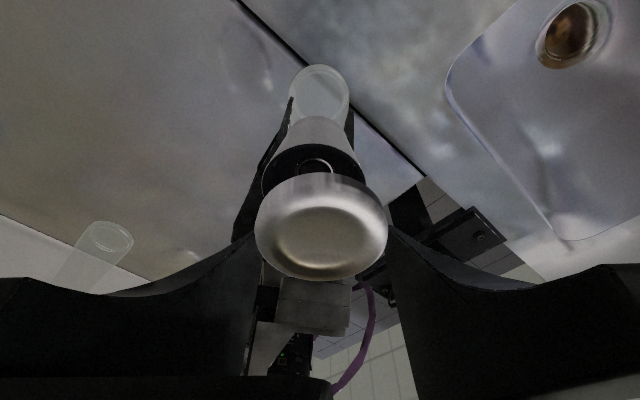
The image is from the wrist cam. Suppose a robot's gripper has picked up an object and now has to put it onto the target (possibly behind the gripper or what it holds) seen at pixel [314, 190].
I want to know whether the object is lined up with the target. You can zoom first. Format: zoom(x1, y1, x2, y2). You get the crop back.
zoom(200, 120, 440, 360)
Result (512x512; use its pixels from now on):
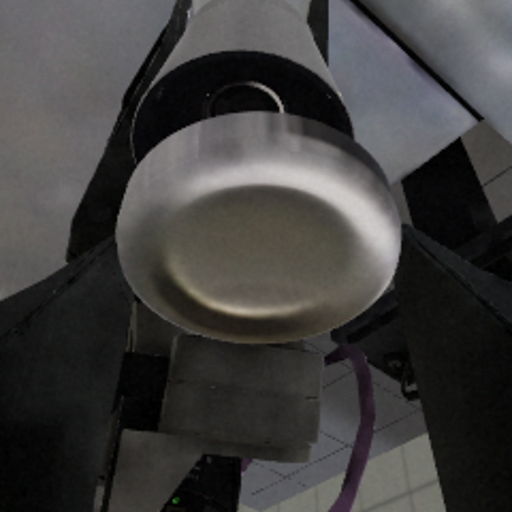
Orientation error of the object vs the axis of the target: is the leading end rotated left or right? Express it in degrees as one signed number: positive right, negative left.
-1
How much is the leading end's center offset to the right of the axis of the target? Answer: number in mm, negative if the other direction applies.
4.7
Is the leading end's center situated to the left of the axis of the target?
no
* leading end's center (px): (258, 224)
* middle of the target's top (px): (243, 150)
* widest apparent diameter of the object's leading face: 272 px
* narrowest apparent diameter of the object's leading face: 197 px
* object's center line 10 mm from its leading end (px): (258, 255)
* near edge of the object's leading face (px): (264, 111)
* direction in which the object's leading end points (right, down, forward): [0.00, -0.63, 0.78]
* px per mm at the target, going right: 3.6
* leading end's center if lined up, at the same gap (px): (239, 222)
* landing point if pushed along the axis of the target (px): (260, 152)
